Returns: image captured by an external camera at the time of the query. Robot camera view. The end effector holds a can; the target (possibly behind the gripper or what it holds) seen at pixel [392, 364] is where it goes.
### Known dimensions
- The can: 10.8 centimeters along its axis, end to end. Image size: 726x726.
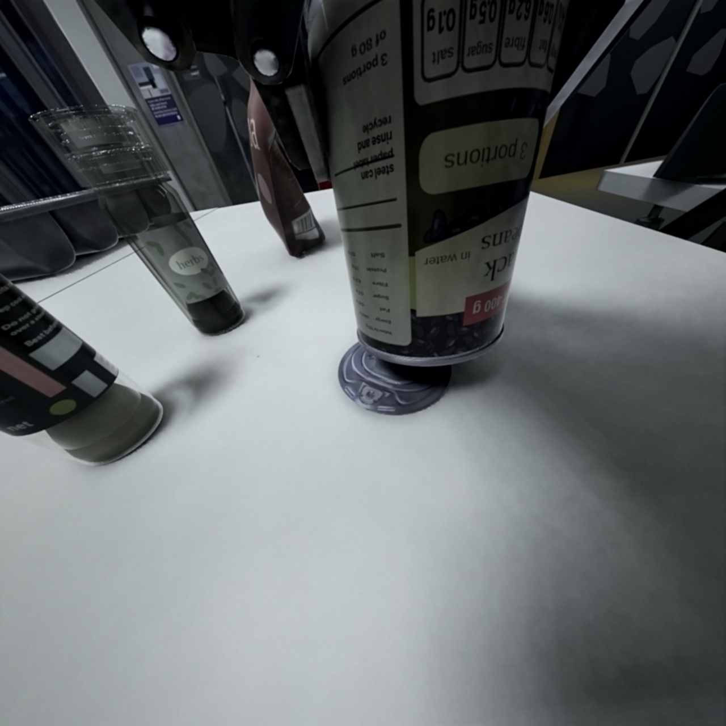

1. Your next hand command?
Swing the can's top 2° right and 10° to the near side, pivoting on its leading end. Shift the can 0.018 m left and 0.008 m to the near side. Then guide it straight on.
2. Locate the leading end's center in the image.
(424, 326)
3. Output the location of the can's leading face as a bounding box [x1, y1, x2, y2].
[358, 301, 502, 366]
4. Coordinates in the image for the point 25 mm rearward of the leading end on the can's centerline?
(424, 280)
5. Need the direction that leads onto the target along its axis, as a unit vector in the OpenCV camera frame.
[0.13, 0.71, 0.69]
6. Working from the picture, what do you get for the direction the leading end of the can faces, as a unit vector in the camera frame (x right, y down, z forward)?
[0.15, 0.82, 0.56]
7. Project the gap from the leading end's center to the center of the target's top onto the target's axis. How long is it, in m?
0.021 m
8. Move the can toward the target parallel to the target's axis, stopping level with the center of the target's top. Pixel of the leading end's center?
(422, 355)
